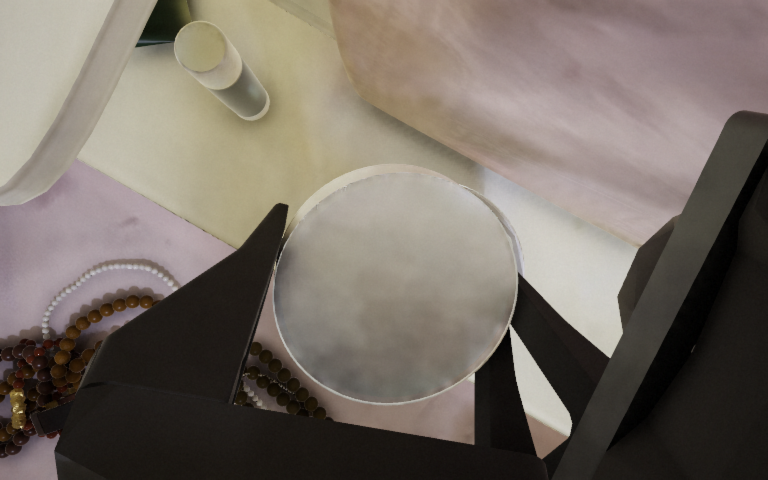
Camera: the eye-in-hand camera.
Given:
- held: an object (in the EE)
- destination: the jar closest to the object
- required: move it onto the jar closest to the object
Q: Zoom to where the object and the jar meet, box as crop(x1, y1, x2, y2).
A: crop(240, 70, 650, 480)
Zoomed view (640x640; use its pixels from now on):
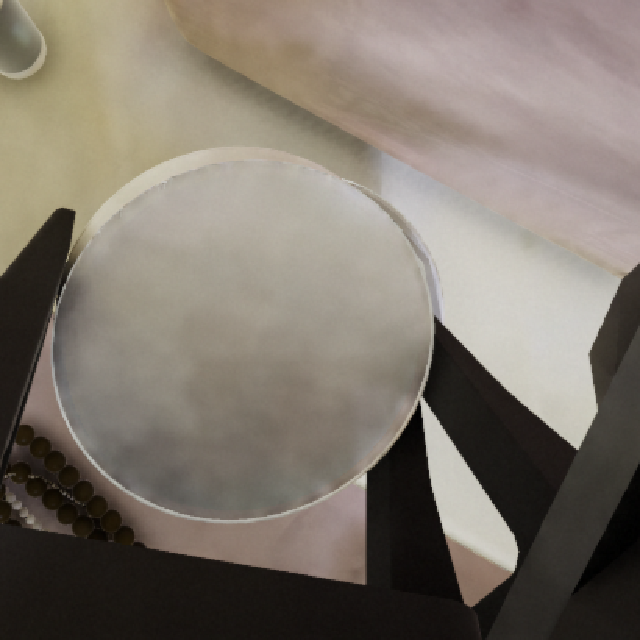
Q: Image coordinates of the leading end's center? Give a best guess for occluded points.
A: (233, 321)
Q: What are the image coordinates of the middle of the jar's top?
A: (309, 322)
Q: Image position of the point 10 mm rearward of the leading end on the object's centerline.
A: (243, 341)
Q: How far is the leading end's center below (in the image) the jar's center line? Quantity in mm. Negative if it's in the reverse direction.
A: -2.6
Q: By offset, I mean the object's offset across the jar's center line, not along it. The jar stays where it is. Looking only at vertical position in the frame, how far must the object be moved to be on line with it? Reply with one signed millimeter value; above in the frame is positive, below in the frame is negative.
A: -2.6 mm
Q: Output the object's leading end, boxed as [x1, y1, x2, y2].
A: [54, 146, 400, 479]
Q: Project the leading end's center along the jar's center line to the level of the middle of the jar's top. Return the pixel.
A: (227, 310)
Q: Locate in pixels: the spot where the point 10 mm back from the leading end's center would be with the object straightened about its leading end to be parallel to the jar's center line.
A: (236, 327)
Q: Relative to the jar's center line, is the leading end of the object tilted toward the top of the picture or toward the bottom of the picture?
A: up
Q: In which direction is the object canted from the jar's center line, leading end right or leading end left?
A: left
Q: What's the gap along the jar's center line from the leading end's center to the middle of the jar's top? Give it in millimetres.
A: Can't tell exactly from nearly end-on: about 12 to 31 mm. A side view would settle it.
